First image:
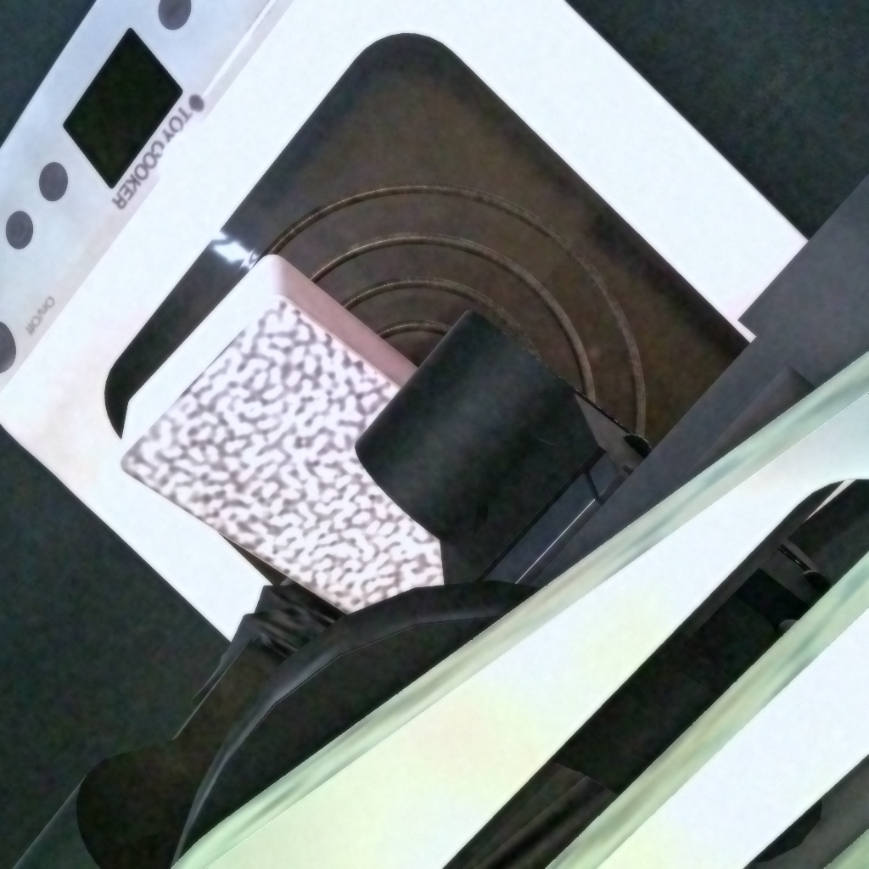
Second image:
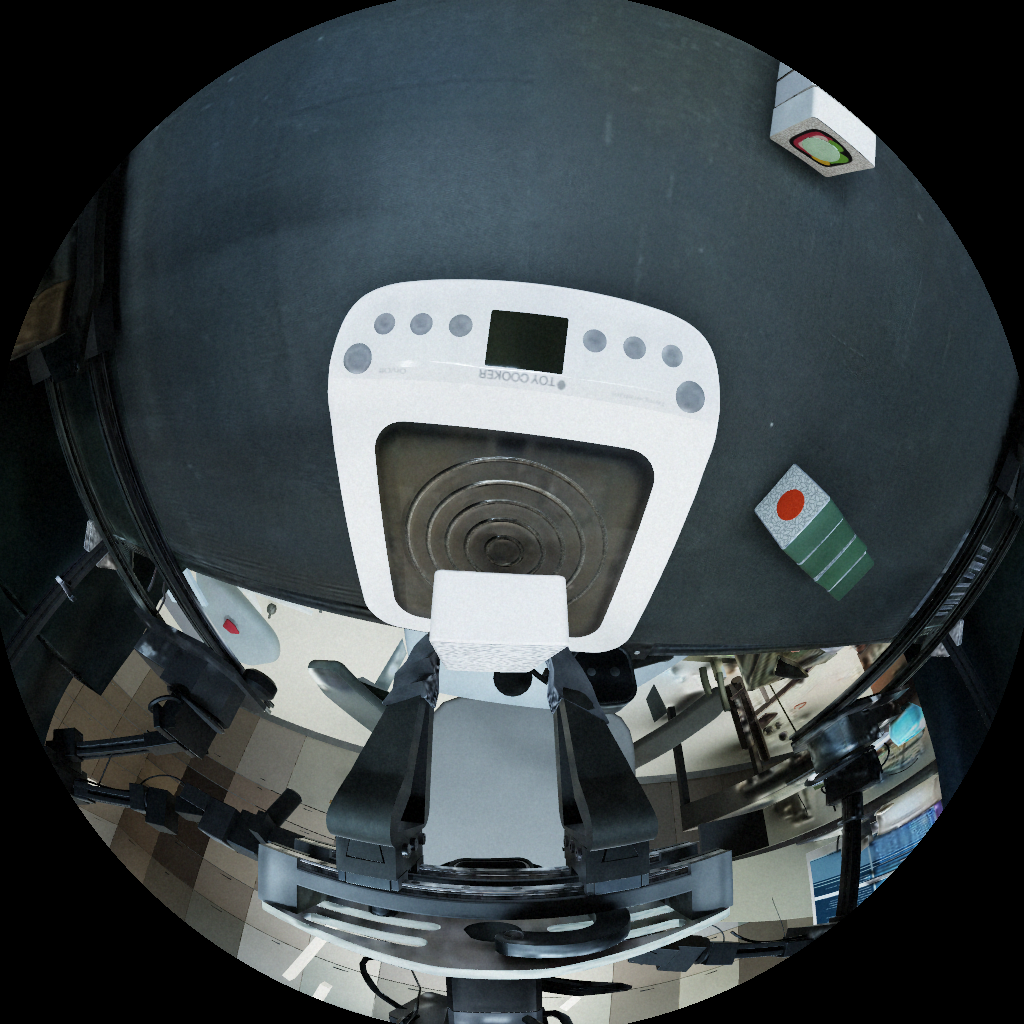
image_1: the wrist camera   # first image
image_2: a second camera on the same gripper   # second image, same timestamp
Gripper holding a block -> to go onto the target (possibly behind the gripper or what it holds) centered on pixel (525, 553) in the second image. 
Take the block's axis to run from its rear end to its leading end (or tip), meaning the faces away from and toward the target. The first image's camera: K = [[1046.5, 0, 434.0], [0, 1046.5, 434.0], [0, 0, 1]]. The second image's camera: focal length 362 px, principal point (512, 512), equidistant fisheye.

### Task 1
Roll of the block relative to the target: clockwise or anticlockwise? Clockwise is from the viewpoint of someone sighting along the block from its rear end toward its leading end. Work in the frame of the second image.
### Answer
clockwise

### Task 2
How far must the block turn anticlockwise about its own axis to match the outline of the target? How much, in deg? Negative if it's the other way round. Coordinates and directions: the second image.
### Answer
2

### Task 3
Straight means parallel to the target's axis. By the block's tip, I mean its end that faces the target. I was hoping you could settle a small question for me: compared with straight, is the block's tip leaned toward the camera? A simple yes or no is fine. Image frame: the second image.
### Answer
Yes

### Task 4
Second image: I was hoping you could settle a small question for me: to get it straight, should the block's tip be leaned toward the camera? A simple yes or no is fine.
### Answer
No

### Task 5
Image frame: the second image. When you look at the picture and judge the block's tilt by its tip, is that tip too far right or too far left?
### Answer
The tip is too far left.

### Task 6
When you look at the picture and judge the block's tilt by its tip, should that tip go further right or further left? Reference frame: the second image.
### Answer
The tip should go further right.

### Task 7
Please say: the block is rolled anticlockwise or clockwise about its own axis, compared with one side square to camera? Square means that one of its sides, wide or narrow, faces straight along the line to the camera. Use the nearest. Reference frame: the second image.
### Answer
clockwise

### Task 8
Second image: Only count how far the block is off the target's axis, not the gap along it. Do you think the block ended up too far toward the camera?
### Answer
Yes

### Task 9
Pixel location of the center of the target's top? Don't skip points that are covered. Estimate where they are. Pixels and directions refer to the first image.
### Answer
(448, 373)

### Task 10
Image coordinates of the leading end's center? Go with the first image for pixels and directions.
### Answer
(355, 445)

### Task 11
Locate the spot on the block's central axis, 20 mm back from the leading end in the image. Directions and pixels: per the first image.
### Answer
(369, 504)

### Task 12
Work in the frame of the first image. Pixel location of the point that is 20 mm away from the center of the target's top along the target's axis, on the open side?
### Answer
(425, 396)

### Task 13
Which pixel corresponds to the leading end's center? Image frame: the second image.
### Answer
(493, 605)

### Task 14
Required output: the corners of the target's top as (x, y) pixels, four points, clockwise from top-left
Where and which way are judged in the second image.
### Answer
(368, 380), (720, 427), (621, 656), (398, 628)

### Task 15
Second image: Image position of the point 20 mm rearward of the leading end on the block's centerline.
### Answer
(492, 658)

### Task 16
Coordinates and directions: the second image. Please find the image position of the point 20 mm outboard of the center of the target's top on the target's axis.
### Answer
(523, 585)

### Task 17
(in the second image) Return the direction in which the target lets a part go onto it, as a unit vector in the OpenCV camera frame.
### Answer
[0.08, -0.55, 0.83]

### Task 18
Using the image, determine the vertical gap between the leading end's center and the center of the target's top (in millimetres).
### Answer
35.4 mm

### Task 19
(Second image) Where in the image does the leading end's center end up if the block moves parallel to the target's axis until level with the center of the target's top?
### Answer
(503, 545)

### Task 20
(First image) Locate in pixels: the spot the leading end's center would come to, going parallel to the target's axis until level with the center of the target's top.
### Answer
(406, 397)

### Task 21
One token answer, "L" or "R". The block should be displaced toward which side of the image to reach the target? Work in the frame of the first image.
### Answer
R

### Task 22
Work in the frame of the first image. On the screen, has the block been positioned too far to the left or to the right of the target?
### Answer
It has been positioned too far to the left.

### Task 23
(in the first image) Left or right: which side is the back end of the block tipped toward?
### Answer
Right

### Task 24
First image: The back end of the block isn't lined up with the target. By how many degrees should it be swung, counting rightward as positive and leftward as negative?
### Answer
-23°
